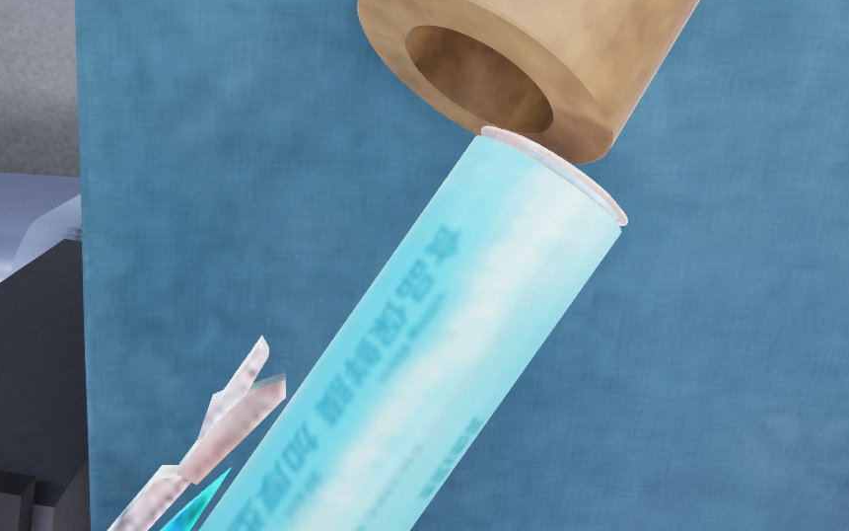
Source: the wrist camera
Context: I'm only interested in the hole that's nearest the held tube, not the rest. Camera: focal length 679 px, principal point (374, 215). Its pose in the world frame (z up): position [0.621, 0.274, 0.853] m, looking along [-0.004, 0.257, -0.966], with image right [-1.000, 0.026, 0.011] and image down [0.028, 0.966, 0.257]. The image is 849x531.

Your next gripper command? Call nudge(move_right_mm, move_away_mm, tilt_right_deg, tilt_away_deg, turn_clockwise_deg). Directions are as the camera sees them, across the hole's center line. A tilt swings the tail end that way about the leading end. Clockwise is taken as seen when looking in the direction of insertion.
nudge(-28.7, 7.2, 3, -9, 0)
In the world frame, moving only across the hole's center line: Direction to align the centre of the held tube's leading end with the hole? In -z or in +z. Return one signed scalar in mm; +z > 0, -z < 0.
-13.6
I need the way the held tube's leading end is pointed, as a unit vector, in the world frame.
[-0.60, -0.78, -0.18]
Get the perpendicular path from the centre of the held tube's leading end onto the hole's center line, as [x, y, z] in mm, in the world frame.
[23.6, -11.6, -13.6]
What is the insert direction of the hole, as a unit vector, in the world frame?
[-0.57, -0.75, -0.34]
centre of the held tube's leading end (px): (555, 171)
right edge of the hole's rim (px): (550, 126)
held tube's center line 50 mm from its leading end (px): (438, 337)
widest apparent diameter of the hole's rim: 171 px
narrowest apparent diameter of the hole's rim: 66 px
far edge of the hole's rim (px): (466, 110)
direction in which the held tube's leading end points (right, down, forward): [0.58, -0.82, -0.02]
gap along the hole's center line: 12.0 mm
